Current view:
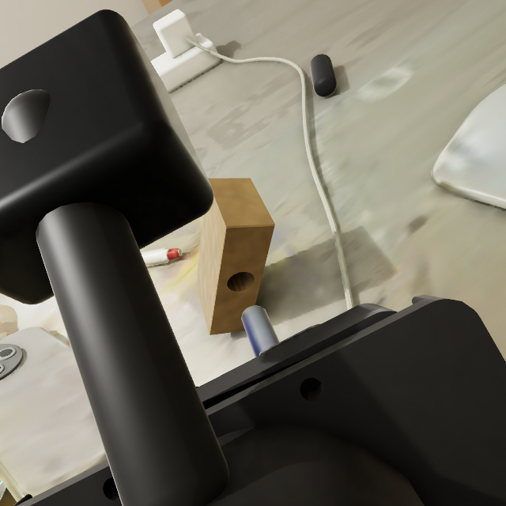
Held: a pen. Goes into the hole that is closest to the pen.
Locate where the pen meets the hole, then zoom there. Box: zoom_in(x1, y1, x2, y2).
zoom_in(180, 250, 300, 370)
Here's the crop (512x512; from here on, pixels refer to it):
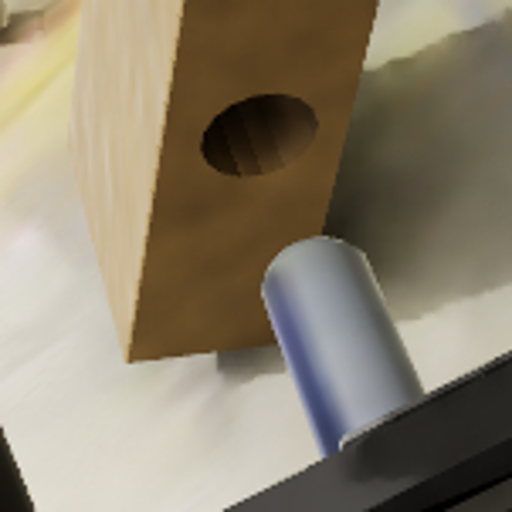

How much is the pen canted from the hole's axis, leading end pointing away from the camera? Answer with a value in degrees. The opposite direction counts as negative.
0

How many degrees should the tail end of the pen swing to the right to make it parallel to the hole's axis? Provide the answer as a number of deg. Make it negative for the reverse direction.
-1

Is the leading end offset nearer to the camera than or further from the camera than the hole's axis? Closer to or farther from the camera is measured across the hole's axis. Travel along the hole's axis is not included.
Nearer

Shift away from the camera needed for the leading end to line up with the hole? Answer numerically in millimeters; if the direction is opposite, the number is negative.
2.4
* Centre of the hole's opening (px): (259, 136)
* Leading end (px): (309, 264)
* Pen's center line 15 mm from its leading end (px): (349, 363)
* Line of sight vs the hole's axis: 48°
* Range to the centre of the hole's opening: 22.4 cm
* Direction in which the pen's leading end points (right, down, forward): [-0.30, -0.64, 0.71]
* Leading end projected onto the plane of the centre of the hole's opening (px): (256, 124)
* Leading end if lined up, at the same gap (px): (312, 276)
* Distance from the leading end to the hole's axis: 2.4 mm
